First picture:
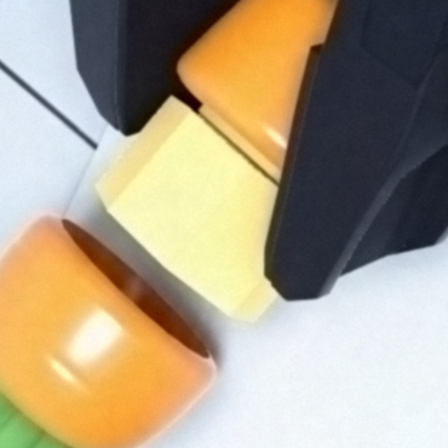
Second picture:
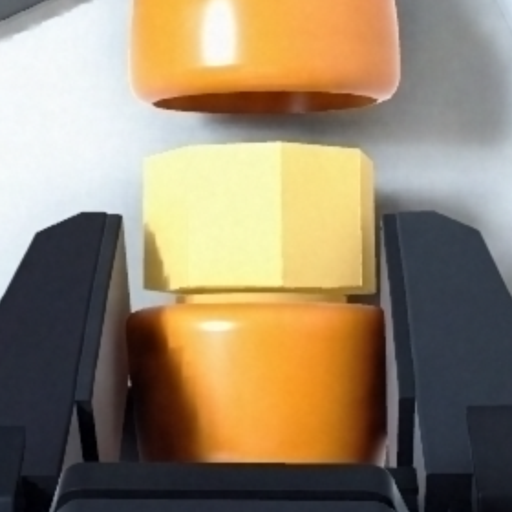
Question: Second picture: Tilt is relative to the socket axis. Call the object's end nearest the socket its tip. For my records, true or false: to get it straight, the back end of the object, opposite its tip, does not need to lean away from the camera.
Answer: False
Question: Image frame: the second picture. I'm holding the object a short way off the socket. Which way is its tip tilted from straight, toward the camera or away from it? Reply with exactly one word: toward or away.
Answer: away
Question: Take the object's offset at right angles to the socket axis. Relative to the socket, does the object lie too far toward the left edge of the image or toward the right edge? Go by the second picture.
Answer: It lies too far toward the left edge.
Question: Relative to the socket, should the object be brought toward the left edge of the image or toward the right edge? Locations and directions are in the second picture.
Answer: It should be brought toward the right edge.
